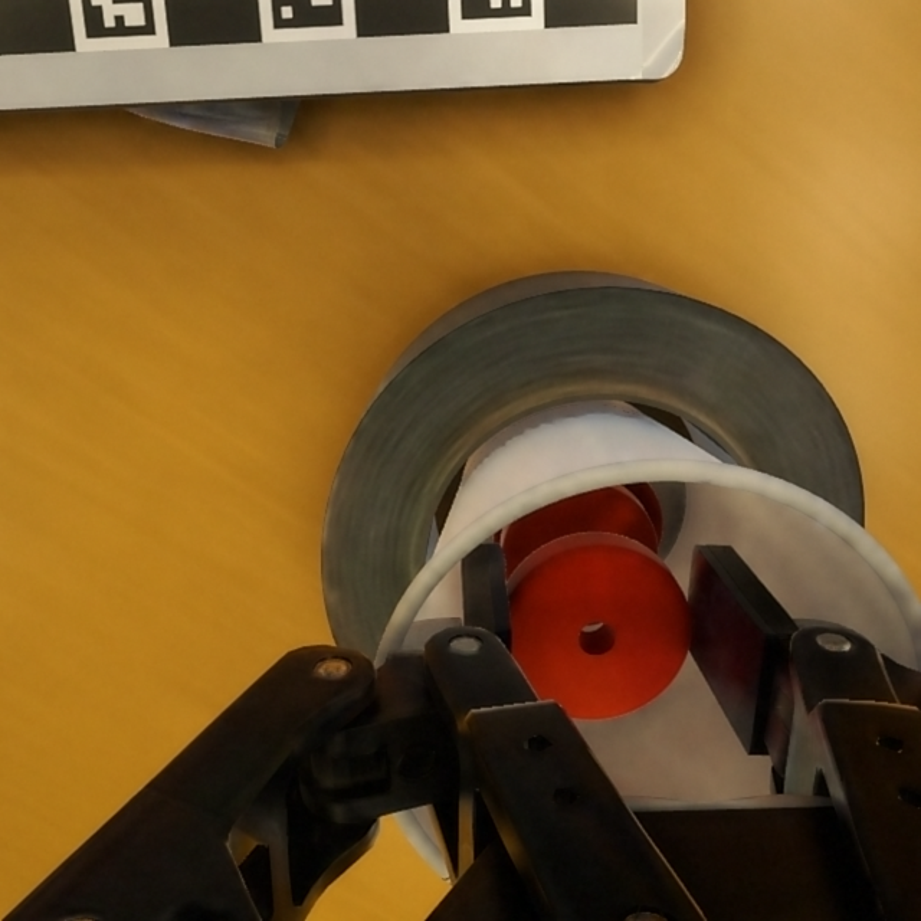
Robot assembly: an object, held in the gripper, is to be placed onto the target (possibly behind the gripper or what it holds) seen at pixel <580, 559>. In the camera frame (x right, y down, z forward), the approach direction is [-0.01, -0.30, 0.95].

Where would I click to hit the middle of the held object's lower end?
(588, 615)

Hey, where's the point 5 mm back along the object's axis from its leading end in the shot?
(592, 627)

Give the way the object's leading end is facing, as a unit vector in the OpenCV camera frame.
[-0.02, -0.28, 0.96]

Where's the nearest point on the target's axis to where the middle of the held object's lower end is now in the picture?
(601, 621)

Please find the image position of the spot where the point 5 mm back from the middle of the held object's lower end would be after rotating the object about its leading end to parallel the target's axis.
(592, 627)

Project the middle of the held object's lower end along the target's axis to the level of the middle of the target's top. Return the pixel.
(569, 554)

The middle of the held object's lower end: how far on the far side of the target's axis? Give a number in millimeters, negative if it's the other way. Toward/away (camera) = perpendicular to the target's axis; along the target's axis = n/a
-2.1

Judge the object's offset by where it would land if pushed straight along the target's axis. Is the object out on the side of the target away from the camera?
No

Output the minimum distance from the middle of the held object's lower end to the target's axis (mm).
2.9 mm
